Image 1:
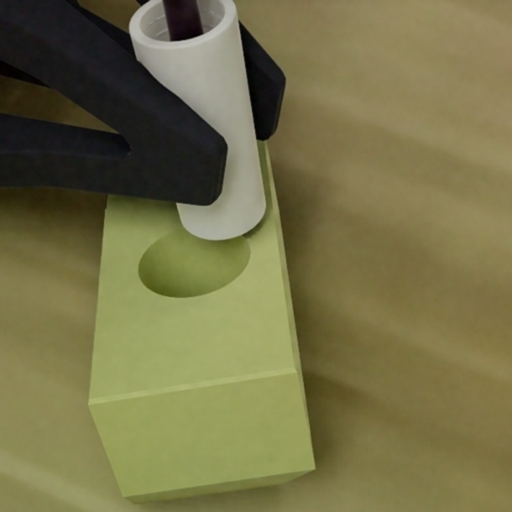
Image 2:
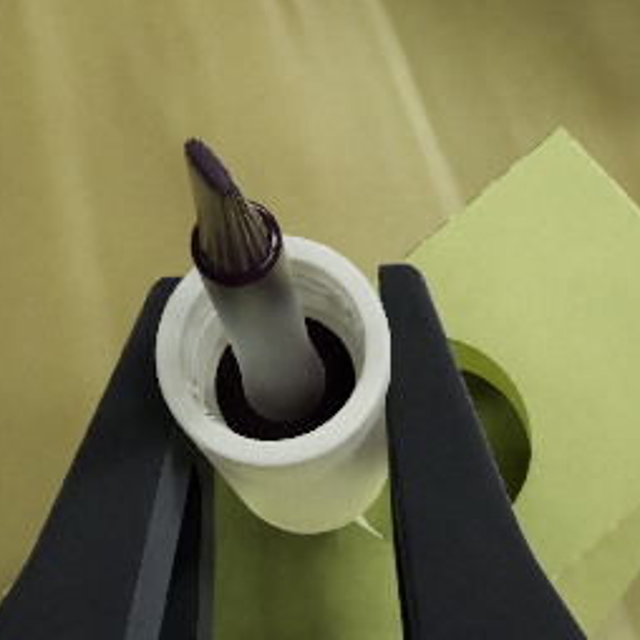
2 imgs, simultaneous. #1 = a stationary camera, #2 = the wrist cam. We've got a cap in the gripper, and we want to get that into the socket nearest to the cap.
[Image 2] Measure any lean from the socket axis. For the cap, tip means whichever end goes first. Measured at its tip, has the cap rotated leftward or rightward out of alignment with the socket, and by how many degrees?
Leftward, 4°

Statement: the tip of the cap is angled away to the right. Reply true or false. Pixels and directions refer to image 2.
false

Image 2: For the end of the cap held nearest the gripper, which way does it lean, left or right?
right

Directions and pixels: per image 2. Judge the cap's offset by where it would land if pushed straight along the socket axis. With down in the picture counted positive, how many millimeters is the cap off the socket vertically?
1.0 mm

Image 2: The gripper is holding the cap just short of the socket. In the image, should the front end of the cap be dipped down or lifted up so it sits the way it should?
up

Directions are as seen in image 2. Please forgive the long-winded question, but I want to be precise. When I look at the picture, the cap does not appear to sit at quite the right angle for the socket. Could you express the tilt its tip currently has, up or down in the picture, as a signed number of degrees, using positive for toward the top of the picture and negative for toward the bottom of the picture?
-4°

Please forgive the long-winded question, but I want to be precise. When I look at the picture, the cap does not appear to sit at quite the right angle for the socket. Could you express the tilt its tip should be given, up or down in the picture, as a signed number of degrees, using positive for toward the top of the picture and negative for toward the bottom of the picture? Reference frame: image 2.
+4°

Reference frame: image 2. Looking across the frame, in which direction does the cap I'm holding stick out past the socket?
To the left.
